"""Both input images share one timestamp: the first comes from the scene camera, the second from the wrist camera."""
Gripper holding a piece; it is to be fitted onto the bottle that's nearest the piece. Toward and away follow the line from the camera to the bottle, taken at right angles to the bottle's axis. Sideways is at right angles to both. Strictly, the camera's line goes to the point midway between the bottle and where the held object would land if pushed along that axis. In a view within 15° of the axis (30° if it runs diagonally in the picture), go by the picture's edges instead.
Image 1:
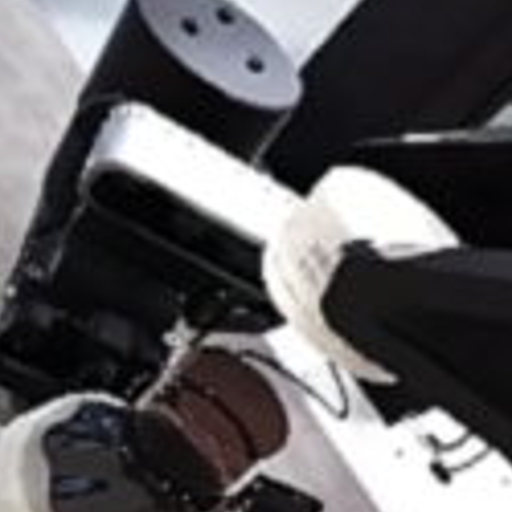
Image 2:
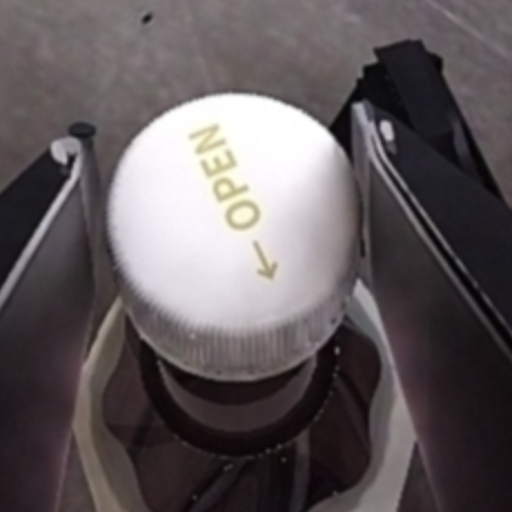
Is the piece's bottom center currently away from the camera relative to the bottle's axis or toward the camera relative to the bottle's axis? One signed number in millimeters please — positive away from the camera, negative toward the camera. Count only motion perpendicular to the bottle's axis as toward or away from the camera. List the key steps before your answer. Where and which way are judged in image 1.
Image 1: bottom at [339, 307], bottle at [234, 399]
Image 2: bottom at [237, 256], bottle at [233, 314]
Let g be the gap along the axis, d the offset away from image 1's camera, and s the offset downward in image 1
s ≈ 1.4 mm
In image 1 it looks 21.5 mm out along the axis: 0.81 g + 0.59 d = 21.5
In image 2 it looks 1.4 mm across the axis (right is positive): 0.93 d - 0.38 s = 1.4
Solving: g = 25.0 mm, d = 2.1 mm
Answer: 2.1

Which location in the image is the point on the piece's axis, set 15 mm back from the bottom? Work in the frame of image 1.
[409, 237]

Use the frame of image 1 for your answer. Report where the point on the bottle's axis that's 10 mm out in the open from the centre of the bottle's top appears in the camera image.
[269, 365]

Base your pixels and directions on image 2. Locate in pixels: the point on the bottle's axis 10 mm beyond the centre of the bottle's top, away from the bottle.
[230, 287]

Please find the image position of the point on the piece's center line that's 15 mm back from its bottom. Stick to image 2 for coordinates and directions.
[232, 201]

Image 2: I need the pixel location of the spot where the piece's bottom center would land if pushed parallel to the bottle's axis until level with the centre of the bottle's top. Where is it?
[245, 327]

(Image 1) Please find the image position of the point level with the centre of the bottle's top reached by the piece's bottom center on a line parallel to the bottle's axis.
[245, 400]

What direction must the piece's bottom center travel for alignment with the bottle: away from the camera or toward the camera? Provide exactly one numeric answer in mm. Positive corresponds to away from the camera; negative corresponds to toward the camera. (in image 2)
2.0
